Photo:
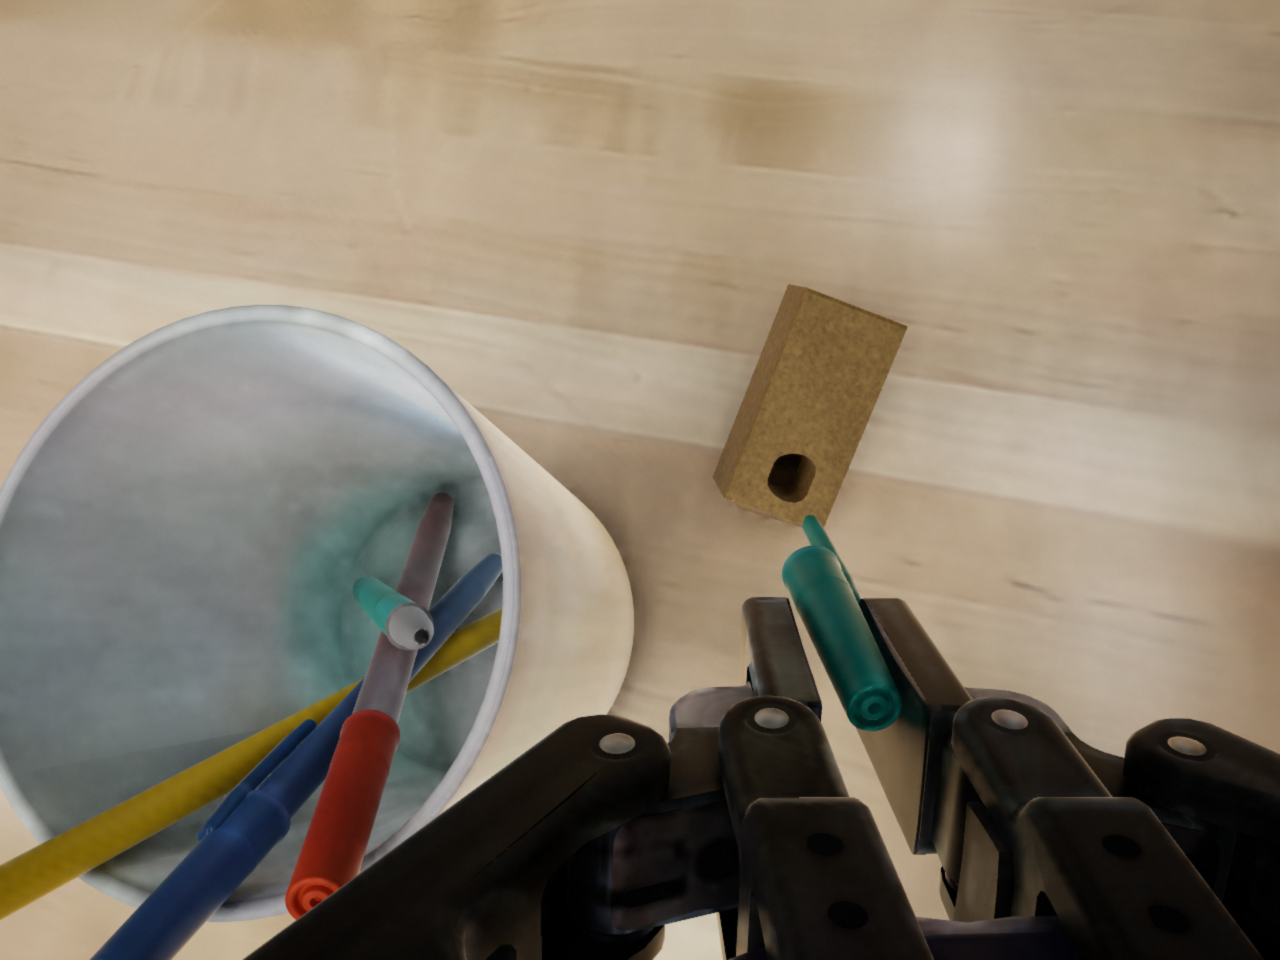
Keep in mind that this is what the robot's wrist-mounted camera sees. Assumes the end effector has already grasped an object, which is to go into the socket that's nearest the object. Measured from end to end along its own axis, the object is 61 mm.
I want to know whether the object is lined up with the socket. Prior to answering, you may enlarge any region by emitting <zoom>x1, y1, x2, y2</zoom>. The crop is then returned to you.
<zoom>700, 380, 920, 600</zoom>
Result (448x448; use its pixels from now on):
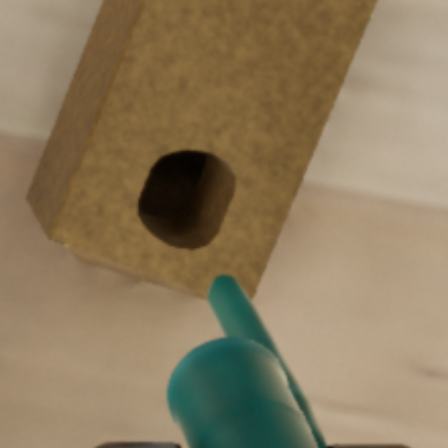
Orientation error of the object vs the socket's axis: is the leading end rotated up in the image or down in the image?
Up
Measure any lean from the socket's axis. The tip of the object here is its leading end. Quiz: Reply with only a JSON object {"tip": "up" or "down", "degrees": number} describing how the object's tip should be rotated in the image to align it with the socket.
{"tip": "down", "degrees": 10.7}
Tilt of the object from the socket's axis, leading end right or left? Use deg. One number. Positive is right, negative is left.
-0.7
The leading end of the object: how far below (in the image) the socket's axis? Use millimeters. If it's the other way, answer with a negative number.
+5.6
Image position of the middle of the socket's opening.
(185, 198)
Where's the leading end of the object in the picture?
(220, 286)
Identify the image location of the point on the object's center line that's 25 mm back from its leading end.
(284, 418)
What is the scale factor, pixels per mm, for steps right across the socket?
10.1
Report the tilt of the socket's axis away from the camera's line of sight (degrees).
16.7 degrees
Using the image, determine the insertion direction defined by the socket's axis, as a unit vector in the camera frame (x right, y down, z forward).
[-0.05, -0.22, 0.97]
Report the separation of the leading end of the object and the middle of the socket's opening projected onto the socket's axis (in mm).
12.8 mm
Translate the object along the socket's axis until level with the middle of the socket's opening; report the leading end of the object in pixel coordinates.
(193, 253)
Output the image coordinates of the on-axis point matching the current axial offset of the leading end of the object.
(212, 228)
